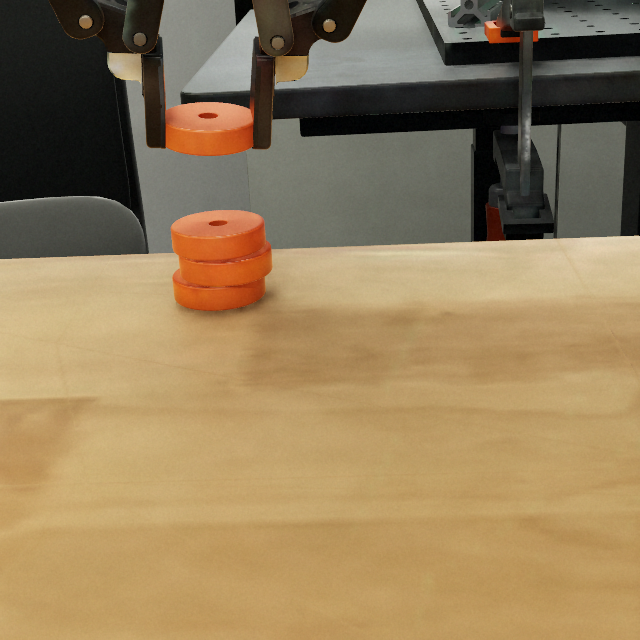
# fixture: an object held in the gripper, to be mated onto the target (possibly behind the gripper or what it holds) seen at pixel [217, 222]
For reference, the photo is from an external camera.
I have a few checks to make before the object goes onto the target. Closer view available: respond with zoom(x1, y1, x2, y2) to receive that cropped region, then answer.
zoom(130, 100, 320, 290)
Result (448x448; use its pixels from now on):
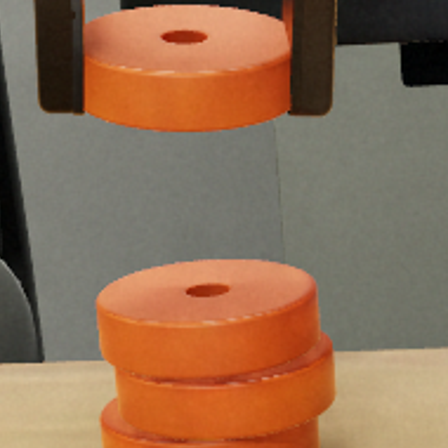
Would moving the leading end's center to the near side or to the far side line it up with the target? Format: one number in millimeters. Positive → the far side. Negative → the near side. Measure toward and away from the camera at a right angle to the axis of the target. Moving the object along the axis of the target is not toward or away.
0
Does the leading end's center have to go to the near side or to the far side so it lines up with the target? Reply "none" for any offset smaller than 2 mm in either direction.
none
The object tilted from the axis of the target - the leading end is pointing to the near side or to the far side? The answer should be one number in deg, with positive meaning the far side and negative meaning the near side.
6
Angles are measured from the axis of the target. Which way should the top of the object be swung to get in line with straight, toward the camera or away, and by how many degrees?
Away from the camera, 6°
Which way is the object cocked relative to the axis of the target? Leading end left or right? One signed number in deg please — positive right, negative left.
-4
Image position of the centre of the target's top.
(206, 289)
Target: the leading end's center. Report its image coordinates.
(187, 97)
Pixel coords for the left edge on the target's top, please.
(94, 298)
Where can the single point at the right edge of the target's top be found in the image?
(317, 280)
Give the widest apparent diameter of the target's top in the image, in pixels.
223 px
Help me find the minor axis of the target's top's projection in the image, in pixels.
64 px
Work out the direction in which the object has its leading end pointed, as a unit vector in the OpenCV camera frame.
[-0.03, 0.88, 0.47]
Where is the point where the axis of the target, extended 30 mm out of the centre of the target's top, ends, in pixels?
(191, 111)
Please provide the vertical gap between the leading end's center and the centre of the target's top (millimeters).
32 mm
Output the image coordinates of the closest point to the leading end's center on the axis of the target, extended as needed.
(189, 98)
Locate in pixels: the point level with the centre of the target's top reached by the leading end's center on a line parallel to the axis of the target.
(204, 288)
